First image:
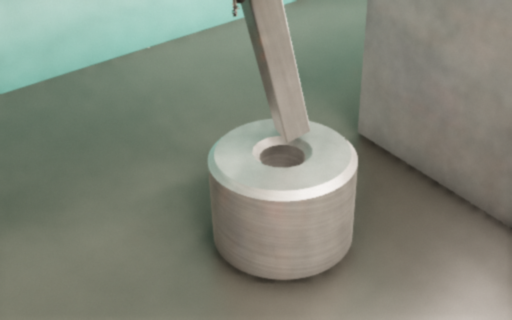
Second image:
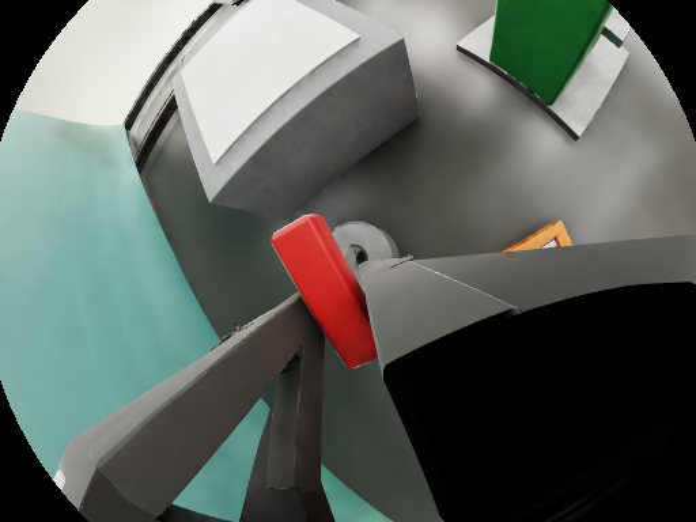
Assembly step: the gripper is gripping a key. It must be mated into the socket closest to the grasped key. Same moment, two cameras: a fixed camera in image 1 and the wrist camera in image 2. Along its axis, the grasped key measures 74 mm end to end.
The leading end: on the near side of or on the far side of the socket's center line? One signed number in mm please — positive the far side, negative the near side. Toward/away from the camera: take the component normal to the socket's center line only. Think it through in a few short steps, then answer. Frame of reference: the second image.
The second image: leading end at (346, 253), socket at (353, 259)
The first image: leading end at (292, 130), socket at (282, 151)
Let g be the gap along the axis, d the offset away from the second image's camera, and s the offset downward in the second image
s ≈ -3.1 mm
In the second image it looks 3.4 mm out along the axis: 0.31 g + 0.95 d + 0.03 s = 3.4
In the first image it looks 6.0 mm out along the axis: 0.85 g + 0.53 d = 6.0
Solving: g = 6.0 mm, d = 1.7 mm
Answer: 1.7

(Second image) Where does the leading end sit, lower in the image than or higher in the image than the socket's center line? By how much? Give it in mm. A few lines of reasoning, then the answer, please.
Leading end at (346, 253), socket at (353, 259)
Gap along the axis ≈ 6.0 mm
Pushed straight in, it lands at (350, 253)
Its miss has a component of 5.4 px toward the top of the picture
Scale that way ≈ 1.76 px/mm
Offset = 5.4 / 1.76 = 3.1 mm
Answer: 3.1 mm higher

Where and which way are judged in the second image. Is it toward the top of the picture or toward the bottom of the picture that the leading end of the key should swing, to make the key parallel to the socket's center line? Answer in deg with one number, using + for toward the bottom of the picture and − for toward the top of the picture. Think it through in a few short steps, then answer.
Leading end at (346, 253)
50 mm back along its center line: (338, 277)
If it were straight, that would be at (300, 252)
The difference has a component of 25.2 px toward the bottom of the picture
At about 2.78 px/mm, that's 25.2 / 2.78 = 9.1 mm
Its rear end leans asin(9.1 / 50) = 10° that way, so its leading end points toward the top of the picture
Answer: 10

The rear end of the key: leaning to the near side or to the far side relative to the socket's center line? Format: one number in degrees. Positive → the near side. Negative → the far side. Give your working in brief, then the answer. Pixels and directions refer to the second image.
Leading end at (346, 253)
50 mm back along its center line: (338, 277)
If it were straight, that would be at (300, 252)
The difference has a component of 34.3 px to the near side
At about 2.5 px/mm, that's 34.3 / 2.5 = 13.7 mm
Its rear end leans asin(13.7 / 50) = 16° that way, so its leading end points to the far side
Answer: 16

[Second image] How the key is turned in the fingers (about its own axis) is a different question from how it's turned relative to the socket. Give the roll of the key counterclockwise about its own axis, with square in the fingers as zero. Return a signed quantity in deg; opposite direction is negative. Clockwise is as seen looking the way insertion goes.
2
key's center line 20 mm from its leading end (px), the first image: (280, 78)
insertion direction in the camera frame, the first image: [0.02, 0.84, 0.54]
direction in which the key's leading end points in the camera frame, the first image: [0.21, 0.65, 0.73]
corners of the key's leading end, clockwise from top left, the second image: (336, 250), (349, 244), (356, 256), (343, 263)
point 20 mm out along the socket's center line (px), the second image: (340, 259)
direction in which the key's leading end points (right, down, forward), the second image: [0.05, -0.20, 0.98]
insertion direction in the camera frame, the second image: [0.33, -0.02, 0.94]
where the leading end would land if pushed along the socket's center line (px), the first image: (292, 148)

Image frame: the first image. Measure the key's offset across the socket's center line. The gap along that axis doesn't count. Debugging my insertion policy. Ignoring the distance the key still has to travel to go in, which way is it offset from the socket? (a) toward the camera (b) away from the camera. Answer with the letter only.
b

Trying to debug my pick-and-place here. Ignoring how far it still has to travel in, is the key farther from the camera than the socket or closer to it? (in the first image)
Farther
